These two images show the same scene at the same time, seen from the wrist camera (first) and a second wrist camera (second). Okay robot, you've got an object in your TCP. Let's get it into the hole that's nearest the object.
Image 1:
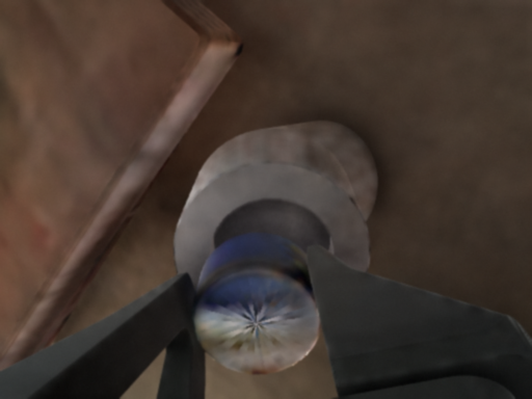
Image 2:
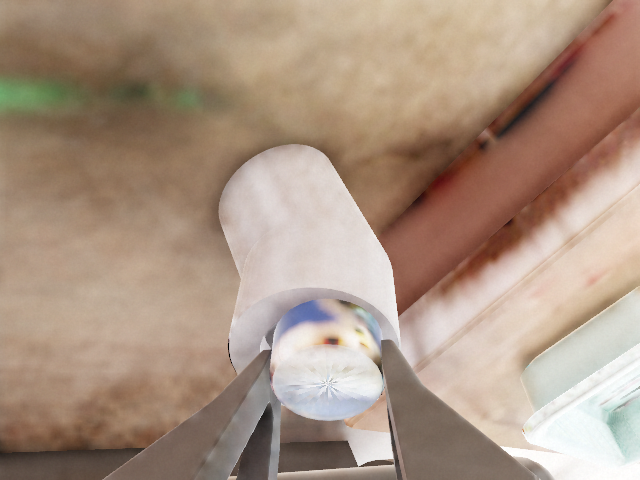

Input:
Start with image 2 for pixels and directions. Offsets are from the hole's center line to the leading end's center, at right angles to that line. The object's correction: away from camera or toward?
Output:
Away from the camera.
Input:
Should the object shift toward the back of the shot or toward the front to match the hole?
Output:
Toward the back
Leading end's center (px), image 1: (258, 287)
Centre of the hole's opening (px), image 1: (271, 256)
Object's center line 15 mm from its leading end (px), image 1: (256, 320)
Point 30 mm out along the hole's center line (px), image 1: (270, 324)
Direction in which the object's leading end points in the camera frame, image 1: [0.02, -0.35, 0.94]
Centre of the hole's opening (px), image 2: (314, 353)
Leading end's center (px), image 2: (328, 340)
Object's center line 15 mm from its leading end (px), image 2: (327, 381)
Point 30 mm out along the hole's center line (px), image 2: (309, 441)
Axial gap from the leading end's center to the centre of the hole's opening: 0.0020 m
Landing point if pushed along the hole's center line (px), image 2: (328, 335)
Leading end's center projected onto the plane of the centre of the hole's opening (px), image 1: (259, 283)
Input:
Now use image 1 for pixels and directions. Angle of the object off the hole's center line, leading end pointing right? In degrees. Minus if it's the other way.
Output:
0.2
